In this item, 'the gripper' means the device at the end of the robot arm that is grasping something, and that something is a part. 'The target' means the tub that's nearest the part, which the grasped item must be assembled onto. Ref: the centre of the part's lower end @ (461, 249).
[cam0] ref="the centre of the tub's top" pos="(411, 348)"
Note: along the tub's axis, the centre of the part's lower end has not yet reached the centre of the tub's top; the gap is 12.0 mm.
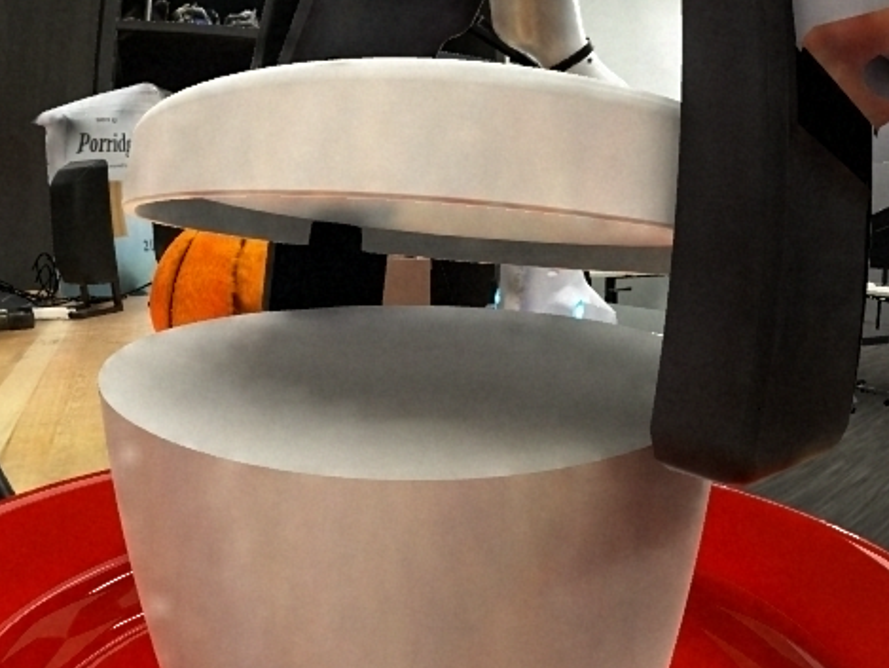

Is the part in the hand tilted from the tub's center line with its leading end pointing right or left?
left
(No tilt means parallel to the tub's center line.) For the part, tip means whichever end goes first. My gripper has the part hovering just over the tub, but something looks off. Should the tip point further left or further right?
Further right.
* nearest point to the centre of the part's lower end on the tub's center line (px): (411, 249)
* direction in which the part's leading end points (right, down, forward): [-0.09, 1.00, -0.02]
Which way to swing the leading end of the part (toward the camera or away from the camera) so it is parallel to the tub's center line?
away
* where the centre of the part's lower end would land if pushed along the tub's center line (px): (459, 345)
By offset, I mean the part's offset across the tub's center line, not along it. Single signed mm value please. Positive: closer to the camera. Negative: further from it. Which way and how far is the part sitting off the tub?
-2
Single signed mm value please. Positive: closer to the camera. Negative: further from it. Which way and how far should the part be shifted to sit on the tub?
2
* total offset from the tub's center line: 6 mm
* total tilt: 8°
